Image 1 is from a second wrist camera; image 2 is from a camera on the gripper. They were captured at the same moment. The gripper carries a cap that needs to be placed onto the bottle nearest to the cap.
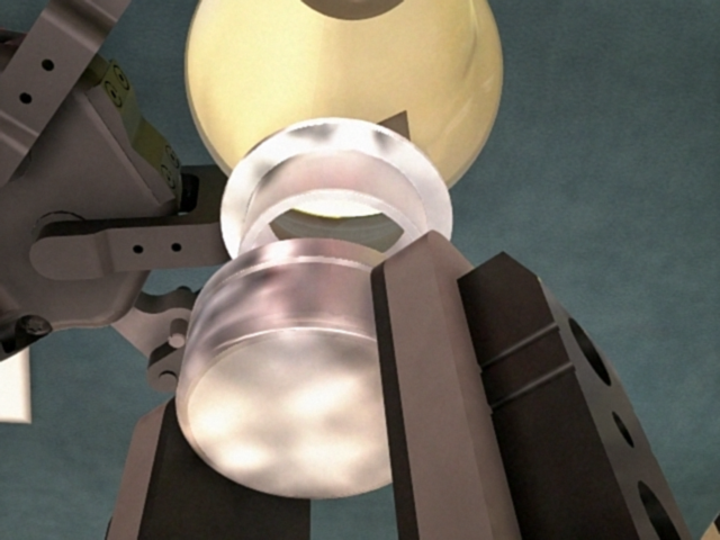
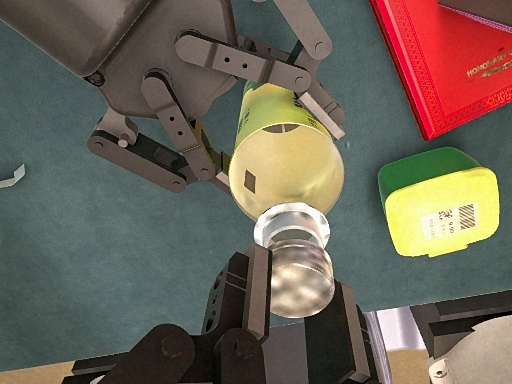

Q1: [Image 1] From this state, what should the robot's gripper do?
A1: Shift the cap 1.8 mm right. Then slide it straight on.
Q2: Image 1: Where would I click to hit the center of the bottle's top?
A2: [334, 275]
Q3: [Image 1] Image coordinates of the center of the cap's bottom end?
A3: [316, 337]
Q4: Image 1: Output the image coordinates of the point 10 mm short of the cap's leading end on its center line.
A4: [313, 405]
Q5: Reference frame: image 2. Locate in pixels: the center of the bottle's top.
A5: [293, 251]
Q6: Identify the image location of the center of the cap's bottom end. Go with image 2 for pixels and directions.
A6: [293, 268]
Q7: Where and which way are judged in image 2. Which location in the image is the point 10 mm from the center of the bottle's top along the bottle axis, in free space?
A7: [294, 268]
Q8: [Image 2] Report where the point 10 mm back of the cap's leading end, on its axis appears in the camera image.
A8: [295, 287]
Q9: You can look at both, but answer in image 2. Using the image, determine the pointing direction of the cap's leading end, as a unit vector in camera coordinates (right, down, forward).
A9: [0.04, -0.52, 0.85]
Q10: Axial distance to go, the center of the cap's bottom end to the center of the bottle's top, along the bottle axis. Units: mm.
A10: 11.8 mm
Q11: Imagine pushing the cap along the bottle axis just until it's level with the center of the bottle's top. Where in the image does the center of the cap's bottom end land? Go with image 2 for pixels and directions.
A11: [291, 248]
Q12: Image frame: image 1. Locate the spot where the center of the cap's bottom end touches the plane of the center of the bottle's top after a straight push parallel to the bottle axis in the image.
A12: [320, 275]
